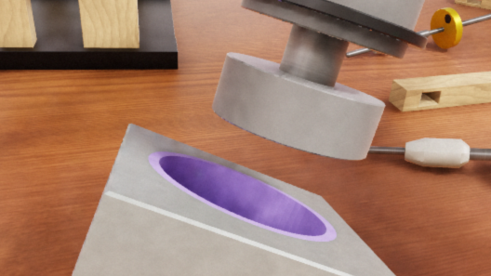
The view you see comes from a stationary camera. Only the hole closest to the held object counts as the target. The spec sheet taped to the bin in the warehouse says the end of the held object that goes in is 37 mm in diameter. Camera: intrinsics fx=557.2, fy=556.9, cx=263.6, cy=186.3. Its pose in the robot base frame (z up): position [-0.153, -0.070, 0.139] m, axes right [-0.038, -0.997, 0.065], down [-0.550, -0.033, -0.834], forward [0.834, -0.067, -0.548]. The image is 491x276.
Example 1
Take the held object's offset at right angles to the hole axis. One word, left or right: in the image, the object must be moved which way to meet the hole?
left
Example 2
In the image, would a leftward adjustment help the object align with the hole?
Yes
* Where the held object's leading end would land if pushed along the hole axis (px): [258, 201]
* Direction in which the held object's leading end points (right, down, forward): [-0.30, 0.91, 0.28]
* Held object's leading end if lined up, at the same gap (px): [274, 123]
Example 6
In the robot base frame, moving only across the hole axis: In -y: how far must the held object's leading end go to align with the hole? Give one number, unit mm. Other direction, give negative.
-3.3
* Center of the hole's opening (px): [244, 193]
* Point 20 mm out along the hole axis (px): [277, 116]
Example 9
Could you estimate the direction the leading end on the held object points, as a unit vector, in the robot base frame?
[-0.26, 0.25, -0.93]
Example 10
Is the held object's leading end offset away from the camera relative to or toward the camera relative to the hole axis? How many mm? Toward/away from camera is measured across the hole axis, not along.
Toward, 1.7 mm
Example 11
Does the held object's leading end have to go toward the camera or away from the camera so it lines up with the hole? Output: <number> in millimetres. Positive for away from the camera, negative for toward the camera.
1.7
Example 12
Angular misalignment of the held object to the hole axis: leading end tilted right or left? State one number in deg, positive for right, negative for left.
5
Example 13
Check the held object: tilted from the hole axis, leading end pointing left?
No
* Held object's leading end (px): [289, 130]
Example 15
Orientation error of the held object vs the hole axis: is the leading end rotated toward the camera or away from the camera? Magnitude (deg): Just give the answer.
Away, 5°
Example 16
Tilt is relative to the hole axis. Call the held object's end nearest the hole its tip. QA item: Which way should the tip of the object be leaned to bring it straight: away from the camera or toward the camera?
The tip should be leaned 5° toward the camera.
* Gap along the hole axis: 18.1 mm
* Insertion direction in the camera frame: [-0.39, 0.90, 0.19]
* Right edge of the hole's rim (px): [326, 228]
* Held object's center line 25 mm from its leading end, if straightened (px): [334, 27]
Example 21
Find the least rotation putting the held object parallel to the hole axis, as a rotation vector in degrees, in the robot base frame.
[6, 4, -1]
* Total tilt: 8°
